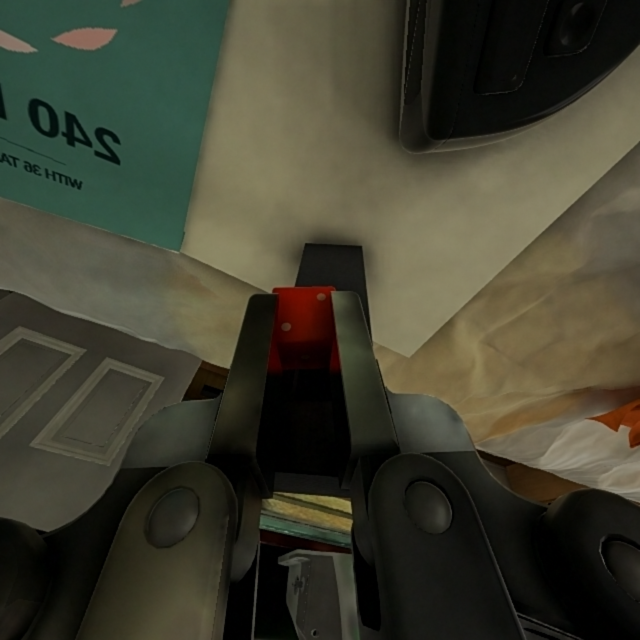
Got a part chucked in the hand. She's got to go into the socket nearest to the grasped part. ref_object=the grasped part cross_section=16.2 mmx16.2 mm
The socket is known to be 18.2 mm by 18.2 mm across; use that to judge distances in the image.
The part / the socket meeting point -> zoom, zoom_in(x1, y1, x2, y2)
zoom_in(220, 240, 430, 450)
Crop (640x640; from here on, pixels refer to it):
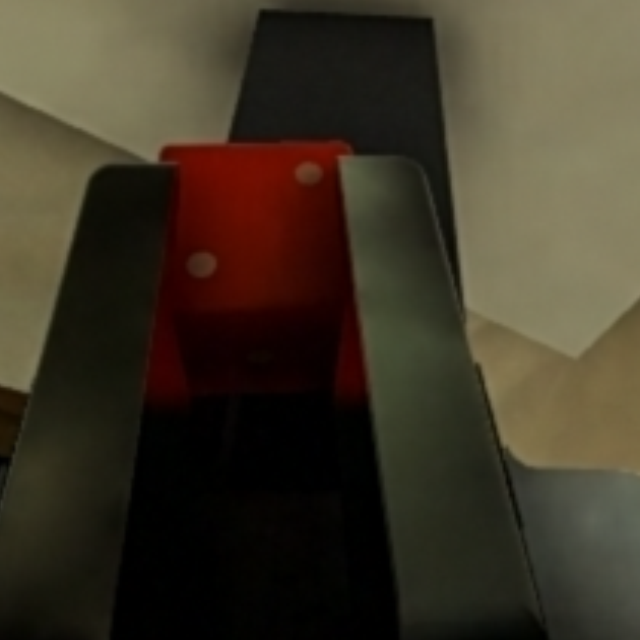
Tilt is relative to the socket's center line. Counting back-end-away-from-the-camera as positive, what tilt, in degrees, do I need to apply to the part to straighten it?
14 degrees
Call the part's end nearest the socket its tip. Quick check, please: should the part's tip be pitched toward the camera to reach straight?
Yes
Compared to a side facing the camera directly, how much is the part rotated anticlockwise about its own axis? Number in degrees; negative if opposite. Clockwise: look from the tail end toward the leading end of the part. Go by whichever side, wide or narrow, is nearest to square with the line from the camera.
0
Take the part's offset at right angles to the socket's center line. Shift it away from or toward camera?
Toward
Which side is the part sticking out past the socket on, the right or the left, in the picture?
left
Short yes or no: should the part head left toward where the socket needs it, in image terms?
No
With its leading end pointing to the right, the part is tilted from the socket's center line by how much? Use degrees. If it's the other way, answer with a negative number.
-1
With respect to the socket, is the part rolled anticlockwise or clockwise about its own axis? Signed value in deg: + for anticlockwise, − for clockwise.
7
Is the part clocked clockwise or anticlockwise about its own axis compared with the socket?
Anticlockwise
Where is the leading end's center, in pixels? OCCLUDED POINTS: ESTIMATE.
[259, 317]
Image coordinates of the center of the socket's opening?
[319, 408]
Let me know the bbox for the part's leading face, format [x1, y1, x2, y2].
[170, 244, 351, 399]
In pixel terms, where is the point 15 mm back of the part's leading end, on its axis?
[257, 225]
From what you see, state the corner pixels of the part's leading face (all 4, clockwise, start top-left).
[177, 247], [338, 244], [351, 394], [170, 399]
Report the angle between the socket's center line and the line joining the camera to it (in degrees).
37°
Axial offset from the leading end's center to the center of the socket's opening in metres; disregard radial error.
0.0098 m
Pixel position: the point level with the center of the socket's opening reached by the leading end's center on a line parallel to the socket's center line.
[261, 383]
